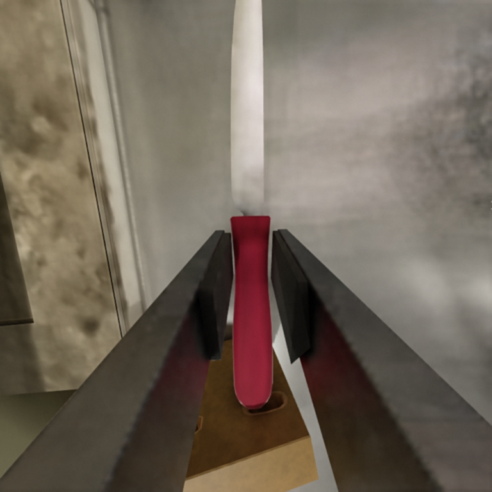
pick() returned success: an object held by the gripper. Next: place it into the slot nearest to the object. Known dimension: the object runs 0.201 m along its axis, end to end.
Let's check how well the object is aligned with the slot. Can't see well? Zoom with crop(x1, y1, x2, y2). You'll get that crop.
crop(130, 250, 350, 470)
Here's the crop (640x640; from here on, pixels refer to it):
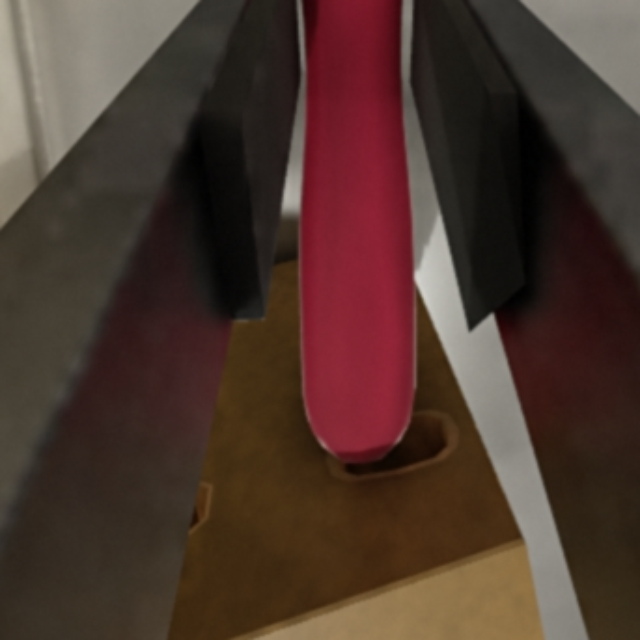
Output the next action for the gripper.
Tilt the object's back end 10° left and 6° to the far side, pivoting on its leading end. Move the object 6 mm right and 3 mm to the far side. Then push it straight in.
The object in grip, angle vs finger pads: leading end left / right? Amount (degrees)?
0°
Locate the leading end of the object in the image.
(360, 450)
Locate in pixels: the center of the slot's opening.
(392, 443)
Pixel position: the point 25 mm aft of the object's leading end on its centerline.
(359, 332)
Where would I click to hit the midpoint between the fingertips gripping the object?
(353, 14)
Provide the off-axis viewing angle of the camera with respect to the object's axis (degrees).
37°
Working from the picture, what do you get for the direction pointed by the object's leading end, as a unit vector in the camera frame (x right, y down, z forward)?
[0.02, 0.99, 0.15]
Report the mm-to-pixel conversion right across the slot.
5.2
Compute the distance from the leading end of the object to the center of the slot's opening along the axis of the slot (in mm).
4 mm
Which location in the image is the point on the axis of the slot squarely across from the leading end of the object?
(388, 424)
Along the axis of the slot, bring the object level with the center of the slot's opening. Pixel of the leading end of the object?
(364, 470)
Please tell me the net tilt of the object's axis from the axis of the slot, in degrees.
12°
